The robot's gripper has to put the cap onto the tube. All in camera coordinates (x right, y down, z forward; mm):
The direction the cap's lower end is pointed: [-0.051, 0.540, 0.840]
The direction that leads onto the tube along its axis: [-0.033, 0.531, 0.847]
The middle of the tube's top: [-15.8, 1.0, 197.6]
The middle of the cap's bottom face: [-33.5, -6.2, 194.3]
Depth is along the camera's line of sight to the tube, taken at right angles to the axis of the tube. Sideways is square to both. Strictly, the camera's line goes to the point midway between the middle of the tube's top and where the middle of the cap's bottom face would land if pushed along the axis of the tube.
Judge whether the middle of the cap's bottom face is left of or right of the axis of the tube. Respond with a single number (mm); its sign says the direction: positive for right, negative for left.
-17

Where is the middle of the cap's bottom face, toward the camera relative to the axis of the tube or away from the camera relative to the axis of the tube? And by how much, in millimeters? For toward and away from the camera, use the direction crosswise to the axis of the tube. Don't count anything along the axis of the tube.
7 mm away

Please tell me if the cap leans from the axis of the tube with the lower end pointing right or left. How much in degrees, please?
1° left
